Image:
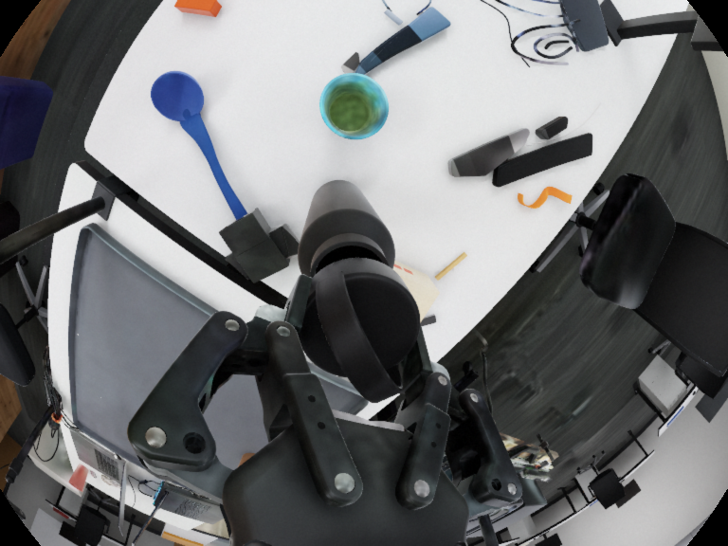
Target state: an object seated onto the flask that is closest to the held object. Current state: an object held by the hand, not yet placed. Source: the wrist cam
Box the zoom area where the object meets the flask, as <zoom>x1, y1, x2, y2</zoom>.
<zoom>260, 190, 480, 410</zoom>
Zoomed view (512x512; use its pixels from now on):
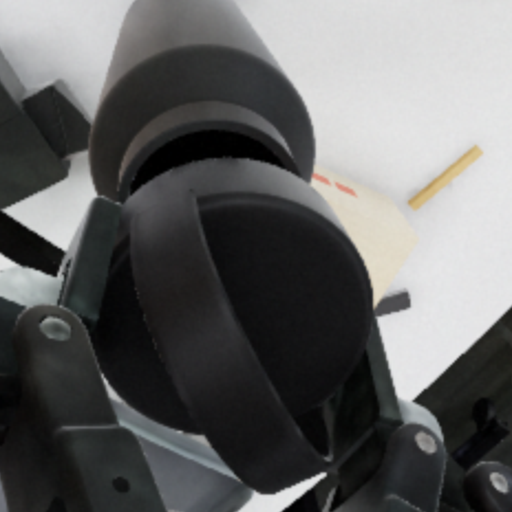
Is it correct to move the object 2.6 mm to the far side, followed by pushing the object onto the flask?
Not yet. That move goes the wrong way. Tilt the object's tail end 3° to the far side, pivoting on its leading end. Move the object 2.6 mm to the near side. Then slide it straight on.
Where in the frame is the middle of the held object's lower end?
(223, 278)
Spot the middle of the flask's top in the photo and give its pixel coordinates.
(212, 209)
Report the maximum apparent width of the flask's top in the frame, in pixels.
190
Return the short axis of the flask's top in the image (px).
168
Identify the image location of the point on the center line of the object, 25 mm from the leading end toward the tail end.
(235, 337)
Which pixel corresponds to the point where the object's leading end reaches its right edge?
(348, 255)
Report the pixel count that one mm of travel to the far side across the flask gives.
3.3
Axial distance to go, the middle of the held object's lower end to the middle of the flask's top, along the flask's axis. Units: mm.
31.0 mm
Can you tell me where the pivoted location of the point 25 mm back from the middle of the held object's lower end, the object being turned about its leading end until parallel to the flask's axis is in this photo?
(235, 343)
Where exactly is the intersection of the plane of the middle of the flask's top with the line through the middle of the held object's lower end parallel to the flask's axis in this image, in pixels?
(213, 218)
